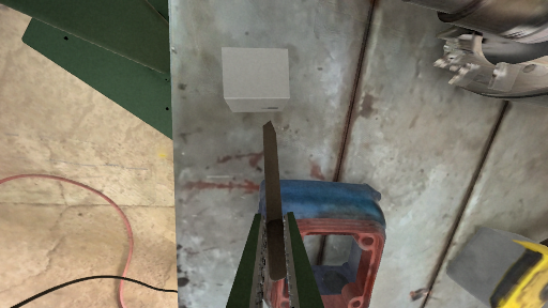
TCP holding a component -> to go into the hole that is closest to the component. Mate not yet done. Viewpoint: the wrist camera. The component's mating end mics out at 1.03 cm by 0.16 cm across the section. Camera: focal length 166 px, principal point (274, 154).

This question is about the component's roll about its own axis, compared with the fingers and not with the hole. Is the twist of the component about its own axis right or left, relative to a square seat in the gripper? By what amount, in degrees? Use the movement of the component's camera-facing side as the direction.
Unclear from this view: probably between 2° right and 40° right. I'd look again from closer, or from another side.
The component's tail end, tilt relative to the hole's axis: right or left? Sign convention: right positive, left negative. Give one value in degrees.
+1
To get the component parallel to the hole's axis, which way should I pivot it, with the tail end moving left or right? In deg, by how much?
1° left
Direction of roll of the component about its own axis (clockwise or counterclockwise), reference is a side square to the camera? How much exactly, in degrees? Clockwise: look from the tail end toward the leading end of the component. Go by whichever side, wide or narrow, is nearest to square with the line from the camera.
Can't tell exactly from this view: probably between 50° clockwise and 13° clockwise. A closer look or another angle would help.
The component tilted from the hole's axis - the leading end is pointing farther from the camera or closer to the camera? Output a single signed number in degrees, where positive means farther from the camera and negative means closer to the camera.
-1
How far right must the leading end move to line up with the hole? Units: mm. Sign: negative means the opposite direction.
+0.5
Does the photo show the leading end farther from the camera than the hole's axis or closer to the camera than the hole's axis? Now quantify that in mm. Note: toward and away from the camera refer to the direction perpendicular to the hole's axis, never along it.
Unclear from this view: probably between 6.0 mm closer and 7.0 mm farther. A closer look or another angle would help.
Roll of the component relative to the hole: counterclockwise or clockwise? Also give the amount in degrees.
Unclear from this view: probably between 48° clockwise and 11° clockwise. I'd look again from closer, or from another side.
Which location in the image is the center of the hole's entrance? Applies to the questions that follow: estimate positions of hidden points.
(269, 108)
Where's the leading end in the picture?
(269, 120)
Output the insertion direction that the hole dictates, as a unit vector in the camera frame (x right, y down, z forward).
[-0.04, -1.00, -0.01]
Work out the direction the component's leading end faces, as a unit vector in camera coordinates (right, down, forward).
[-0.06, -1.00, -0.02]
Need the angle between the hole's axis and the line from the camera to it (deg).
75
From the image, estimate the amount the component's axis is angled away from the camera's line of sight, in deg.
80
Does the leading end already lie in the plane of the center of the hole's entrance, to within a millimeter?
no
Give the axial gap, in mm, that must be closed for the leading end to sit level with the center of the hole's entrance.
8.2 mm
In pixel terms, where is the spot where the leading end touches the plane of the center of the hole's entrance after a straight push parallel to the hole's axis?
(268, 109)
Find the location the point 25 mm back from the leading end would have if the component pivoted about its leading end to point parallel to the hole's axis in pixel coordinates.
(270, 153)
